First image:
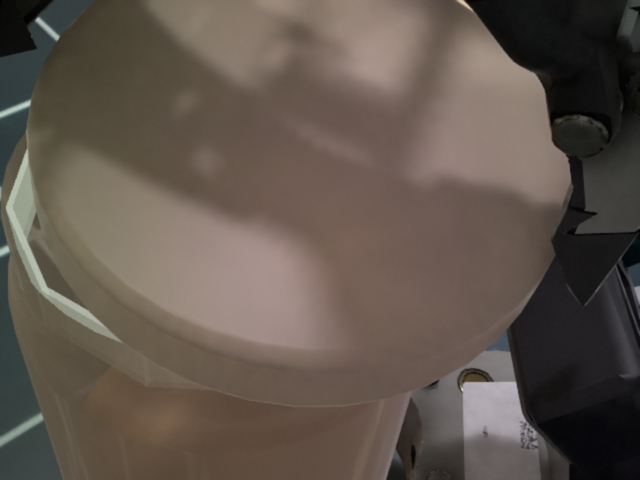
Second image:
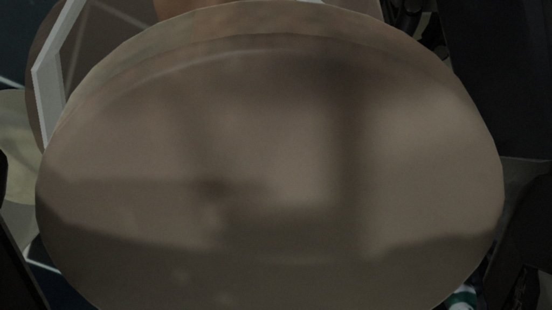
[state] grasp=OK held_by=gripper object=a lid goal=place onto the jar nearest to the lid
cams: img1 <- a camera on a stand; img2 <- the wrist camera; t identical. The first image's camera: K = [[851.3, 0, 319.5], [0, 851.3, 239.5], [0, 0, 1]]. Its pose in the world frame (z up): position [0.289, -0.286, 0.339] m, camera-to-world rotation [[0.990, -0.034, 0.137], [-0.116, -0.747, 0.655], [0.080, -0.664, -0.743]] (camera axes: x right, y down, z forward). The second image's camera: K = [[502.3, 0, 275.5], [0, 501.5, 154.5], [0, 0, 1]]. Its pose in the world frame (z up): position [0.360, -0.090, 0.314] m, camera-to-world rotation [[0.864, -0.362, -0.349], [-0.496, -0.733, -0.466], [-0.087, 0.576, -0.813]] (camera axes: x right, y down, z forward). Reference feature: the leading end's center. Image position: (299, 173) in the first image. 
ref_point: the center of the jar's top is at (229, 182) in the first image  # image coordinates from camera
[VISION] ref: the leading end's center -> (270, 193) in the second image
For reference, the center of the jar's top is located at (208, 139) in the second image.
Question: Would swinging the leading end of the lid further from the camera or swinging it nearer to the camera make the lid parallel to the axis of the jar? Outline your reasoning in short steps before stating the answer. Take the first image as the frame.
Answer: Leading end at (299, 173)
10 mm back along its center line: (306, 142)
If it were straight, that would be at (303, 137)
The difference has a component of 4.4 px nearer to the camera
At about 3.32 px/mm, that's 4.4 / 3.32 = 1.3 mm
Its tail end leans asin(1.3 / 10) = 7° that way, so its leading end points further from the camera
Answer: Nearer

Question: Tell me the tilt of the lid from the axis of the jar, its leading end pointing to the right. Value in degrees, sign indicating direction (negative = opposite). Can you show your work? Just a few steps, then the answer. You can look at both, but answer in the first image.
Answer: Leading end at (299, 173)
10 mm back along its center line: (306, 142)
If it were straight, that would be at (303, 137)
The difference has a component of 3.4 px to the right
At about 4.96 px/mm, that's 3.4 / 4.96 = 0.7 mm
Its tail end leans asin(0.7 / 10) = 4° that way, so its leading end points to the left
Answer: -4

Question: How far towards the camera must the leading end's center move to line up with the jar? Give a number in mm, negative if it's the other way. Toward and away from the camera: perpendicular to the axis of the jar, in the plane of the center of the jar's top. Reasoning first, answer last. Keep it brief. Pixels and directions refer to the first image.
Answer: The first image: leading end at (299, 173), jar at (229, 182)
The second image: leading end at (270, 193), jar at (208, 139)
Let g be the gap along the axis, d the offset away from the first image's camera, and s the offset to the right in the first image
s ≈ 15.4 mm
In the first image it looks 2.0 mm out along the axis: 0.71 g + 0.7 d - 0.04 s = 2.0
In the second image it looks 7.8 mm out along the axis: 0.58 g - 0.58 d - 0.57 s = 7.8
Solving: g = 16.0 mm, d = -12.5 mm
Answer: -12.5
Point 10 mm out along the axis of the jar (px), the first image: (229, 150)
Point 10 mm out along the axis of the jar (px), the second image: (200, 159)
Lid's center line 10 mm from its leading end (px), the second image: (271, 222)
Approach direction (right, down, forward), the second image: [0.09, -0.58, 0.81]
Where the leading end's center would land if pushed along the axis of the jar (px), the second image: (276, 157)
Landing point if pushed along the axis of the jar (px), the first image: (295, 224)

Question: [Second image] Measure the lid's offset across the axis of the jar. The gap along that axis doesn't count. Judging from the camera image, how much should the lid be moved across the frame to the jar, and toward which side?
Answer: 19.8 mm toward the left

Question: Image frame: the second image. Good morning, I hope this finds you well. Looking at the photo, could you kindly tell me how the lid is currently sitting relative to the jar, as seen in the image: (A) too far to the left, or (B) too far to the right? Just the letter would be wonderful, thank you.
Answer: B

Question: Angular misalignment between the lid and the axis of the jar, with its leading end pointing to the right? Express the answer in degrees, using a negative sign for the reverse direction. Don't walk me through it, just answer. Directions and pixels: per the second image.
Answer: -8

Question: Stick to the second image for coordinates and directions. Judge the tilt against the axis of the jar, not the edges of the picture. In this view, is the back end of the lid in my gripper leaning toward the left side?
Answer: No
